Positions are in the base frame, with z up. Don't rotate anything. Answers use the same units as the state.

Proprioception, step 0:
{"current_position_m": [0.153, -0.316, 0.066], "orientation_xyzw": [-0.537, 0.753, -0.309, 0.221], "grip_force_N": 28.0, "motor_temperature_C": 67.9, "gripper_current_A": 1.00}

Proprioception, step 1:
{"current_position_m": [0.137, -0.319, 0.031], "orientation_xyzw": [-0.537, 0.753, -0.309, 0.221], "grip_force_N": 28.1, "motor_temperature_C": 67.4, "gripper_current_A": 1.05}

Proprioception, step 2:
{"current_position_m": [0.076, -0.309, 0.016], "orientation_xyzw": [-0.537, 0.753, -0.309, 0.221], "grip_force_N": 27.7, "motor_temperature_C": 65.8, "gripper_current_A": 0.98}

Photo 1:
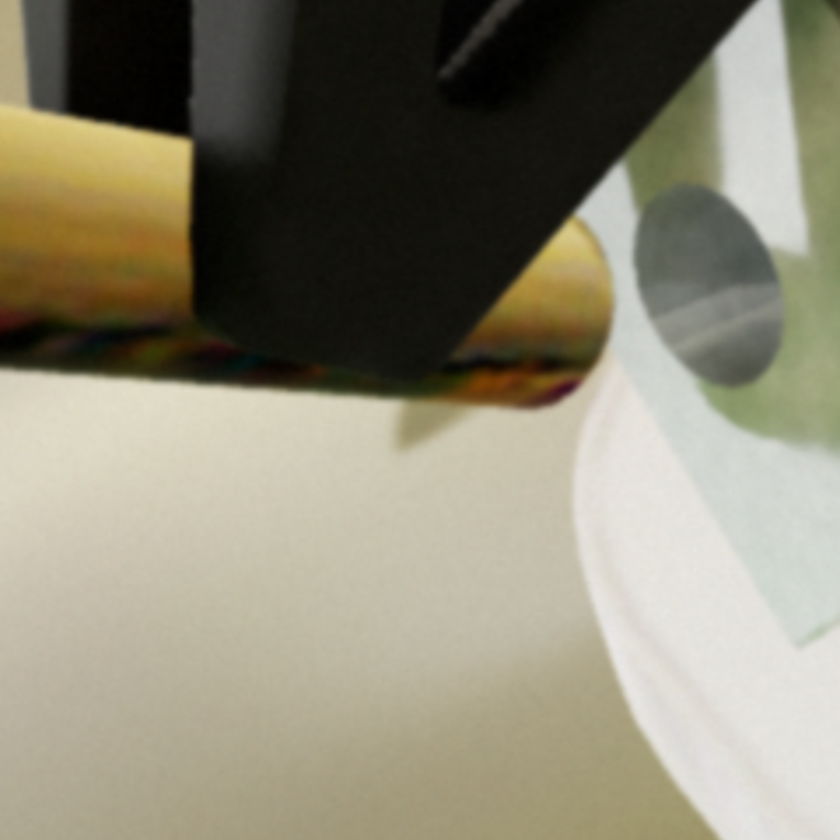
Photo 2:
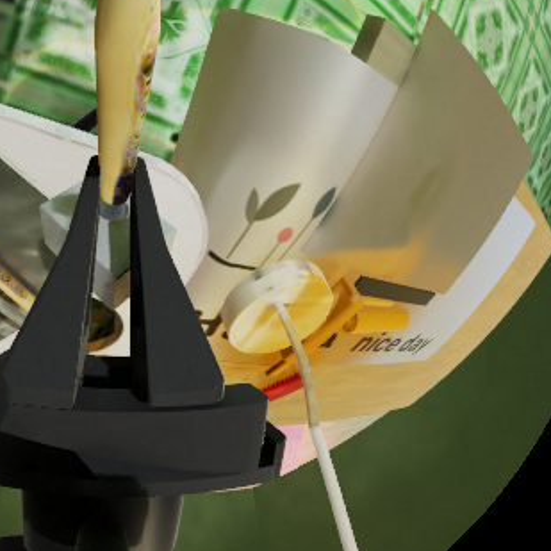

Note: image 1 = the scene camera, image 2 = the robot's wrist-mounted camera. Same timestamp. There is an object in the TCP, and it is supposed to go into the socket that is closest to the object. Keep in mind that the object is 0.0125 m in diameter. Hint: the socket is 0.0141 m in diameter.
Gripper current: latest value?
0.98 A
